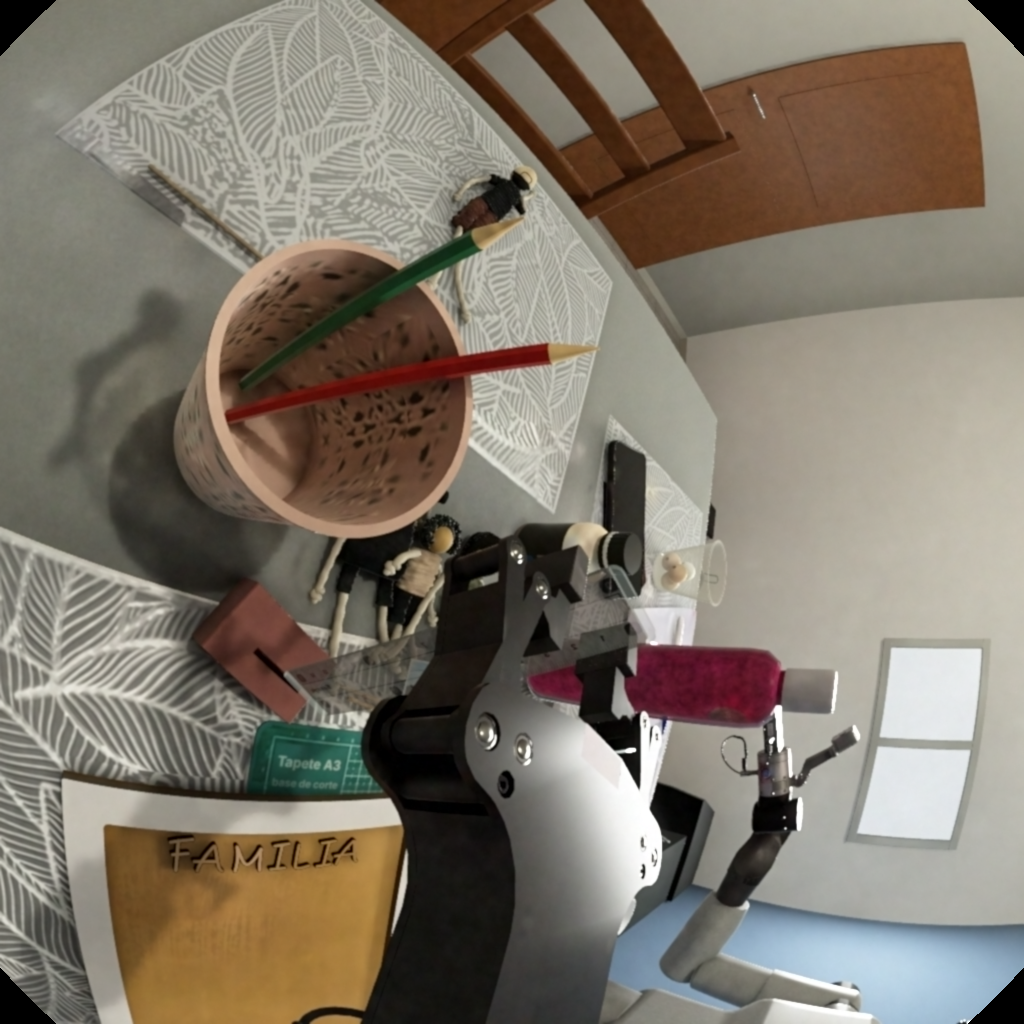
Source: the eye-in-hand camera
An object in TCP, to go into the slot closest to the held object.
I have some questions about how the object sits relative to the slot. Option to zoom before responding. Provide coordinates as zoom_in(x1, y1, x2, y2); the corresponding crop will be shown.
zoom_in(160, 550, 460, 850)
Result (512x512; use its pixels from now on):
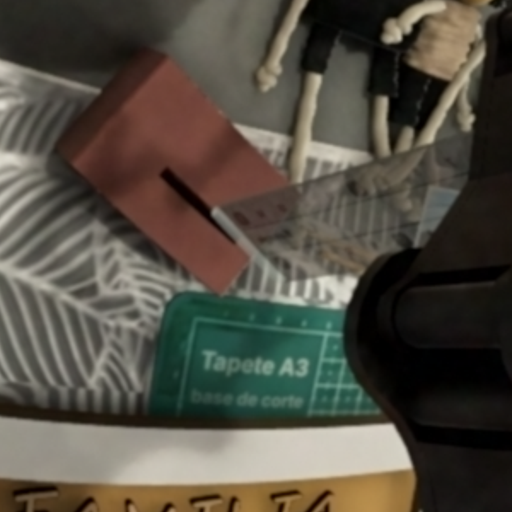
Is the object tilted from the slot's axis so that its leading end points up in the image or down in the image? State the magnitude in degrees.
21° down
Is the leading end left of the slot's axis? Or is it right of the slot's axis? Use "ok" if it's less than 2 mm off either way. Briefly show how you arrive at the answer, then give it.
Leading end at (244, 246), slot at (201, 206)
Gap along the axis ≈ 2.7 mm
Pushed straight in, it lands at (240, 244)
Its miss has a component of 35.7 px right
Scale that way ≈ 3.21 px/mm
Offset = 35.7 / 3.21 = 11.1 mm
Final answer: Right
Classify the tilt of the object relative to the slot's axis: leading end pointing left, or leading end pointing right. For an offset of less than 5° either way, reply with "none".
Left
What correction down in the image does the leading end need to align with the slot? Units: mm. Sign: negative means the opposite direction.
-12.9
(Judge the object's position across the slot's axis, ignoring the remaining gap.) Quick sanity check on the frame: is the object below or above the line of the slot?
Below
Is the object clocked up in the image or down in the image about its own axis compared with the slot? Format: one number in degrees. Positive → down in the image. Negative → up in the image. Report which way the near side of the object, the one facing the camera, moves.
-8
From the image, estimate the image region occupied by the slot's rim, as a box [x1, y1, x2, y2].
[158, 165, 242, 245]
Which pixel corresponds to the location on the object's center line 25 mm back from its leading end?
(294, 236)
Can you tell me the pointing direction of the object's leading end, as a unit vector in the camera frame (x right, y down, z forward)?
[-0.82, 0.37, 0.43]
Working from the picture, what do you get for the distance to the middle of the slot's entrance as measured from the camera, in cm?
23.6 cm
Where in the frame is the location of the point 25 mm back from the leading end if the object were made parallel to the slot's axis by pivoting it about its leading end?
(282, 274)
